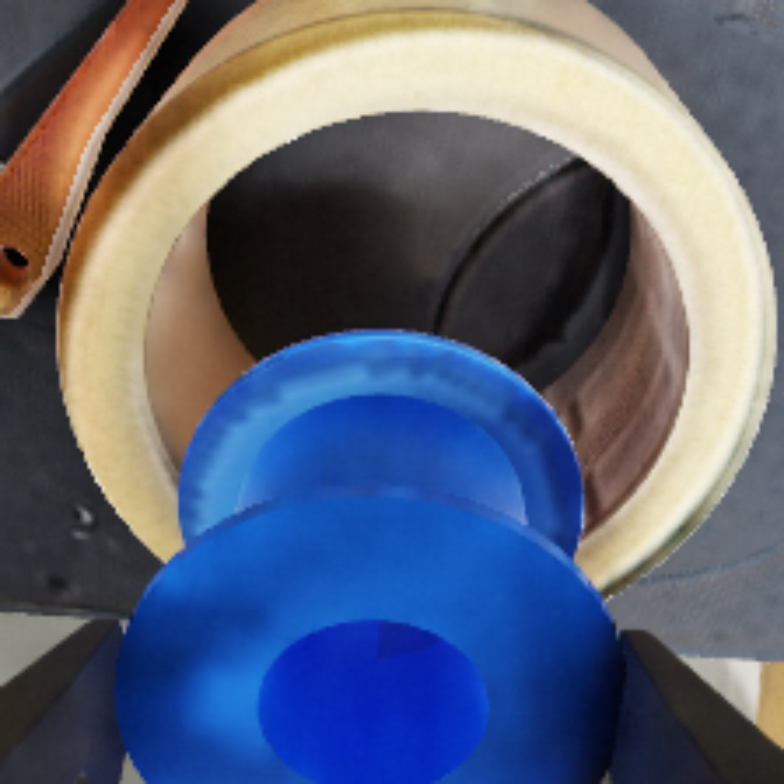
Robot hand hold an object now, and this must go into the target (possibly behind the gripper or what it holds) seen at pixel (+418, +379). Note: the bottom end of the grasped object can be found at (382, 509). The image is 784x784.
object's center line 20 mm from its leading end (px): (378, 615)
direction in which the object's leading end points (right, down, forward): [-0.02, -0.44, 0.90]
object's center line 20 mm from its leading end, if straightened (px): (376, 616)
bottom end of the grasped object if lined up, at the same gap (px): (417, 487)
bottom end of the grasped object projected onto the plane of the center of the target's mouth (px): (388, 399)
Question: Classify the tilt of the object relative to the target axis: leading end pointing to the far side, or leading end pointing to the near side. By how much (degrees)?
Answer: 1° to the far side
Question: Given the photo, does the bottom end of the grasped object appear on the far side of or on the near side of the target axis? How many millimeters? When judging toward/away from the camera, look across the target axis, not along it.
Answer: 3 mm to the far side
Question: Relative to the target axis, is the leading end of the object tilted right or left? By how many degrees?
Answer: 1° left
